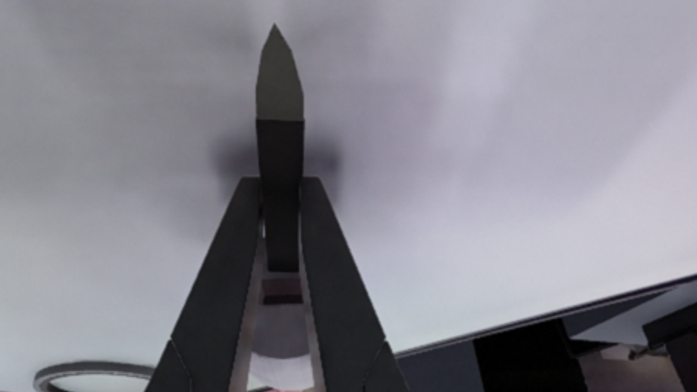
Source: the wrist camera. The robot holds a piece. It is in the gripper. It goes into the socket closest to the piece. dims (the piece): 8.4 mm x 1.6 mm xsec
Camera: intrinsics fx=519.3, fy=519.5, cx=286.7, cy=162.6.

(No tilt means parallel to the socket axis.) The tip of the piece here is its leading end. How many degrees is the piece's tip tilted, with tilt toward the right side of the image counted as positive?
-4°

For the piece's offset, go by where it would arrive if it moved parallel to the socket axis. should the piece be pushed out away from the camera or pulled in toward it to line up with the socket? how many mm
pulled in toward the camera, 4.3 mm

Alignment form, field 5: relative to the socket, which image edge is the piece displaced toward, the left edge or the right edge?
Right edge

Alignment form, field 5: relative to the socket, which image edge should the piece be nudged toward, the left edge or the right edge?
Left edge
